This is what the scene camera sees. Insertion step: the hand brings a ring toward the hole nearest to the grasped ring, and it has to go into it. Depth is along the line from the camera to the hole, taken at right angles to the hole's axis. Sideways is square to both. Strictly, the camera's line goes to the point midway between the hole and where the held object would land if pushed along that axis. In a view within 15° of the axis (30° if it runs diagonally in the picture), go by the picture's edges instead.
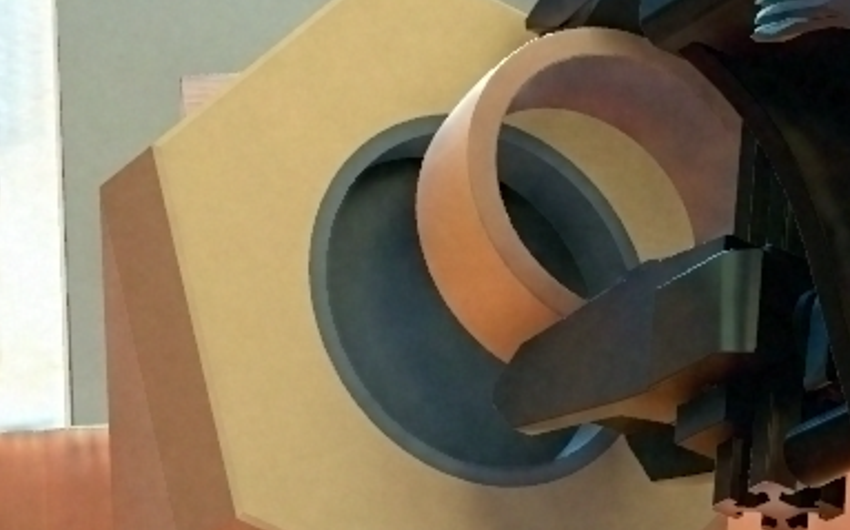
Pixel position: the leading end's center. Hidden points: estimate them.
(571,234)
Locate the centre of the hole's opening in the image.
(484,298)
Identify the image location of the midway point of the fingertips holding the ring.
(576,233)
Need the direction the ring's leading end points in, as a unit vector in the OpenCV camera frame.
[-0.40, 0.41, 0.82]
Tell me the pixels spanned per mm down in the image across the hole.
8.5
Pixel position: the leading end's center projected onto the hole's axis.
(523,272)
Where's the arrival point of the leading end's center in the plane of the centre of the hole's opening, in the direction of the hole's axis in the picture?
(531,260)
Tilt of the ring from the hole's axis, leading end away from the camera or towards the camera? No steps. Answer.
Away
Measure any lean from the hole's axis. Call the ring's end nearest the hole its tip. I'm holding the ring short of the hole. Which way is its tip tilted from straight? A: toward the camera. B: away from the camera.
B
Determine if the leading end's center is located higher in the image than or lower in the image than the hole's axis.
Higher
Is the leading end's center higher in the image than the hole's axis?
Yes
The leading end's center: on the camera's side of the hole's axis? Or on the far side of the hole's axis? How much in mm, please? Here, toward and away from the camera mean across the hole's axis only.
Far side, 8.8 mm
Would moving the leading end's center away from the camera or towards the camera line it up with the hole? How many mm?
Towards, 8.8 mm
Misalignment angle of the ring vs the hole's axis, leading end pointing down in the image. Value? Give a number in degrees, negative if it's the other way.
5
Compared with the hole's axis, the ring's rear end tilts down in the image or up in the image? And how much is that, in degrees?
Up, 5°
